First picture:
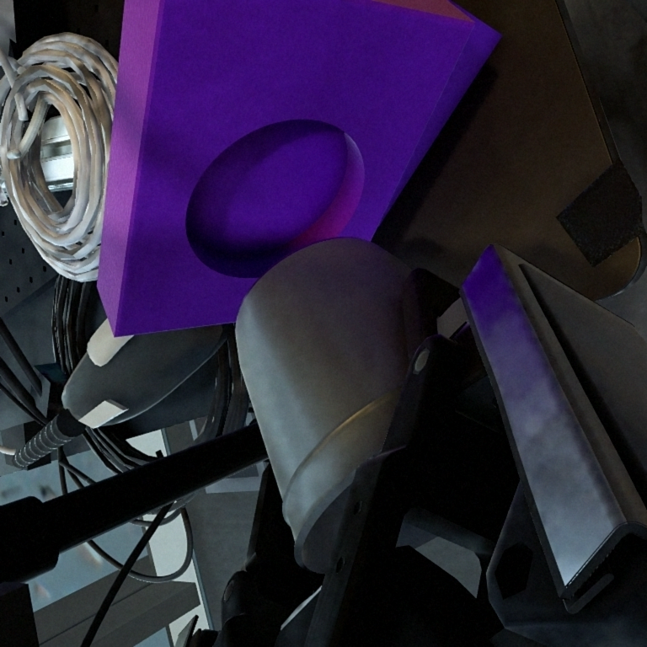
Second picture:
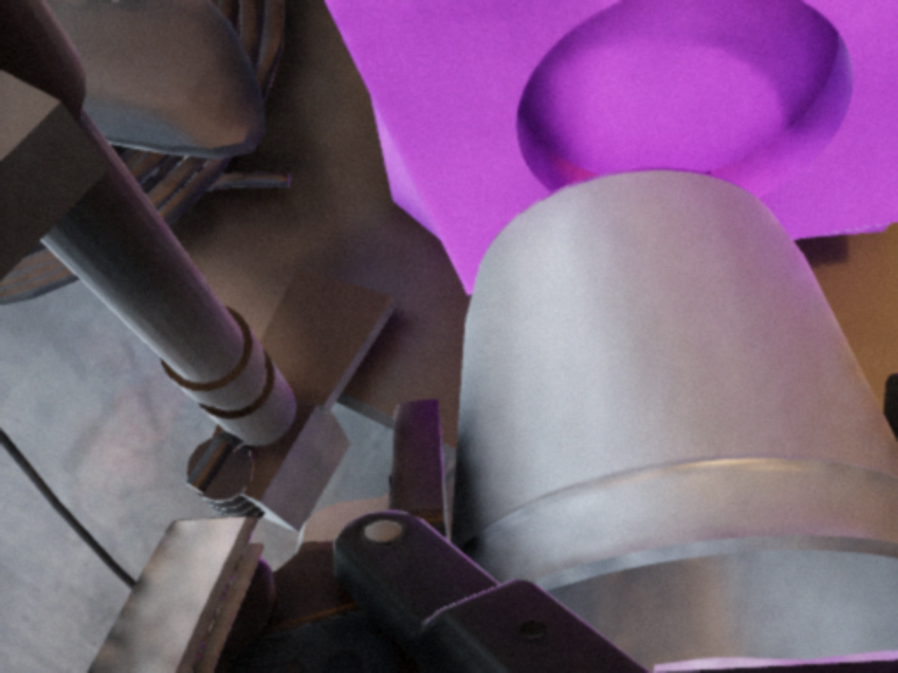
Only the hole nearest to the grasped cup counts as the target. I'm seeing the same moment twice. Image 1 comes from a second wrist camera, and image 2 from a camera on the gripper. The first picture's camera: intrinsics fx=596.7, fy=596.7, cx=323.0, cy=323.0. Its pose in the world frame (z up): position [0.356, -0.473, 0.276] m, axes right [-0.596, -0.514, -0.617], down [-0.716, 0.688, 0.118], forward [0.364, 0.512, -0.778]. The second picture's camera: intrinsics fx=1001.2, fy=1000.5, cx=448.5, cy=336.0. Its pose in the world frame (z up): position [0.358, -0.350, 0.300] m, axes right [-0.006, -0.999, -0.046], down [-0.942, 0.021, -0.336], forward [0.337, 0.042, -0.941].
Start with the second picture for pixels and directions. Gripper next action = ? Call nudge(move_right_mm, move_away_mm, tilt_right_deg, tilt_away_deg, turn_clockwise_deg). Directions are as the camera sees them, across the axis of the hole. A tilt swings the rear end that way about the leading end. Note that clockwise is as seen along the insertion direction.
nudge(14.3, -3.2, -3, 2, 0)
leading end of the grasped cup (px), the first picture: (315, 304)
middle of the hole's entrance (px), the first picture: (279, 207)
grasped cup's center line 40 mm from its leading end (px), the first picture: (374, 396)
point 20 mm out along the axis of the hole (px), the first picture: (304, 245)
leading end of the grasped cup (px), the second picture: (626, 271)
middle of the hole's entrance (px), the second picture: (680, 118)
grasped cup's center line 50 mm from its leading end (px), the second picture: (673, 514)
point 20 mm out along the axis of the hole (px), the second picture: (693, 194)
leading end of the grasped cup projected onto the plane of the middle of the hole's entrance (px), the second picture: (610, 142)
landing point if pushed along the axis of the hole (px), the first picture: (275, 239)
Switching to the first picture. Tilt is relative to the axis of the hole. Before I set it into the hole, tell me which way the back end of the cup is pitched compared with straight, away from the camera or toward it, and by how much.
Toward the camera by 4°
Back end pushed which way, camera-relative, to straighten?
Away from the camera.
